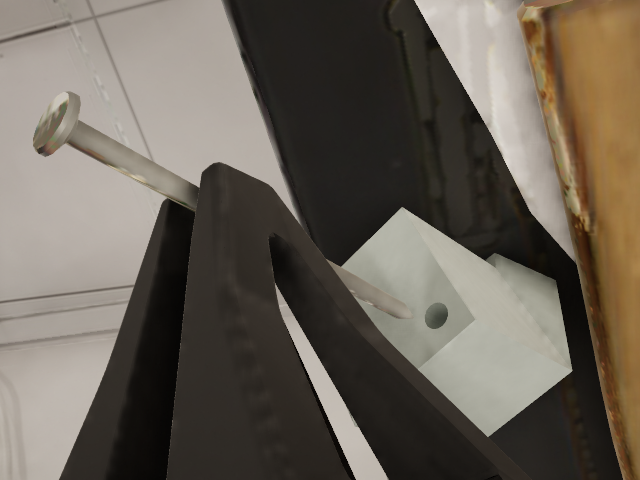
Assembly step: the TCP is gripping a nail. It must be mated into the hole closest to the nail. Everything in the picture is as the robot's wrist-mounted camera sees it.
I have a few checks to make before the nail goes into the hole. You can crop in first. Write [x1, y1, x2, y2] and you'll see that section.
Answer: [320, 240, 480, 400]
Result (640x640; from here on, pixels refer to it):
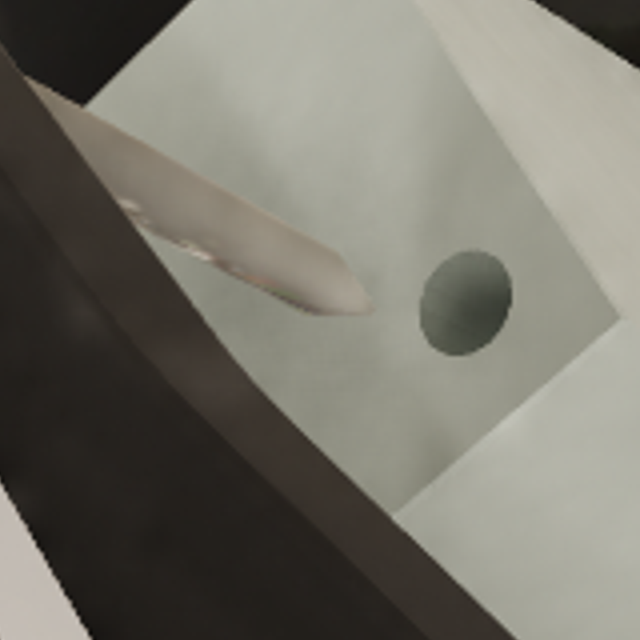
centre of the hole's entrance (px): (464, 302)
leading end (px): (369, 309)
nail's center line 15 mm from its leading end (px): (203, 219)
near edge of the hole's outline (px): (505, 322)
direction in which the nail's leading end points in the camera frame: [0.66, 0.39, 0.64]
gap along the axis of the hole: 3.8 mm
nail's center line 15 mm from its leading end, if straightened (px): (200, 228)
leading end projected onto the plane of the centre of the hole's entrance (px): (408, 328)
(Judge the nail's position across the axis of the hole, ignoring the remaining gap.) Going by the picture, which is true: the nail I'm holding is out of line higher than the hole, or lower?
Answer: lower
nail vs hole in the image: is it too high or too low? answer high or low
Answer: low
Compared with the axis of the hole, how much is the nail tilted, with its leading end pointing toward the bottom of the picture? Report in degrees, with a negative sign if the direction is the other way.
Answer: 2
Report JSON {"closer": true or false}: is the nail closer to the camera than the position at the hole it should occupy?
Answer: {"closer": false}
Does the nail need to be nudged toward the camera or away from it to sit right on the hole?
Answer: Toward it
